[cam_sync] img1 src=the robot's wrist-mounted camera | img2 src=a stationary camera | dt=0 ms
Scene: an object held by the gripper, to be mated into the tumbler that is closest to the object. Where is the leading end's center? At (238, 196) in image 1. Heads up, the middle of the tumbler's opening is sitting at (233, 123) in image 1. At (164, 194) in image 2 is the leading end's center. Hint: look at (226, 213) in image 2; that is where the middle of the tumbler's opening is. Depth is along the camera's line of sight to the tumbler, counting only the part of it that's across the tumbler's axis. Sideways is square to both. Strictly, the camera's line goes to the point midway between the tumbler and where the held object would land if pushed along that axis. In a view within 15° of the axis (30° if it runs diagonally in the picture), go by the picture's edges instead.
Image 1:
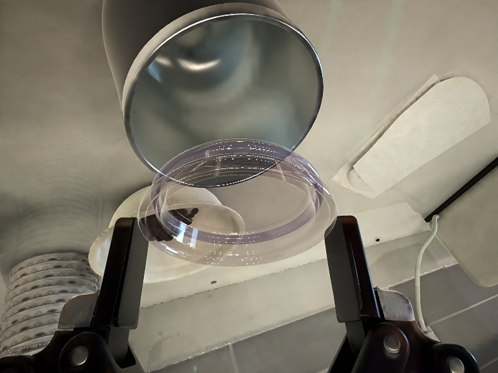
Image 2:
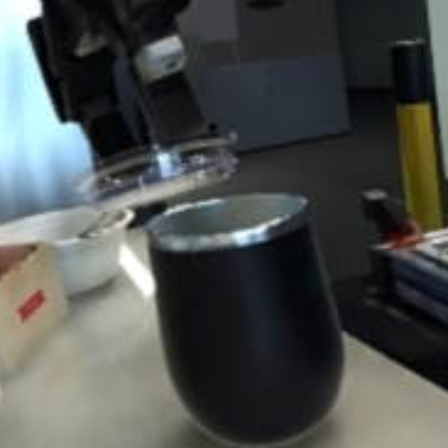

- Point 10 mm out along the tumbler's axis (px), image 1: (240, 139)
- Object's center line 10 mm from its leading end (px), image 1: (238, 215)
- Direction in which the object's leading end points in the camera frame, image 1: [-0.05, -0.80, 0.60]
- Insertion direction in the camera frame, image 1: [-0.33, -0.75, 0.58]
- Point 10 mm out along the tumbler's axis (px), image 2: (223, 192)
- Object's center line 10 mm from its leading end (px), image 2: (158, 172)
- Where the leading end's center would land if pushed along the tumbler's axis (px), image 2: (170, 226)
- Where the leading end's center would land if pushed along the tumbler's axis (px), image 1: (228, 171)

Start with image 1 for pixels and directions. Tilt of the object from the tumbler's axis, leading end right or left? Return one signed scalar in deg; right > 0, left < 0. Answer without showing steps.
16

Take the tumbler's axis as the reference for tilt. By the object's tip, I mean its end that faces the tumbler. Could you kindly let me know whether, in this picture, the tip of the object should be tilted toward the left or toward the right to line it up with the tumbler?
The tip should be tilted toward the left.

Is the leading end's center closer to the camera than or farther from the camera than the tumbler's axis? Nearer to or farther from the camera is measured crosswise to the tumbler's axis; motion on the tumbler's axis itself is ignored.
Farther

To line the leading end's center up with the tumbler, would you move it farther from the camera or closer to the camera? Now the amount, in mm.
26.5 mm closer

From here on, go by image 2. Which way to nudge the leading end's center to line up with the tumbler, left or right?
Right

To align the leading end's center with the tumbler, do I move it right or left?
Right

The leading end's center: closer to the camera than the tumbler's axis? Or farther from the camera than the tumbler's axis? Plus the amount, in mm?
9.3 mm closer

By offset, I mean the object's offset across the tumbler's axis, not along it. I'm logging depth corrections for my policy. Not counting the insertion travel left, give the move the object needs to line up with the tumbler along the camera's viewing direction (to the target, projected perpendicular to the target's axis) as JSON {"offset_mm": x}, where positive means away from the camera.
{"offset_mm": 9.3}
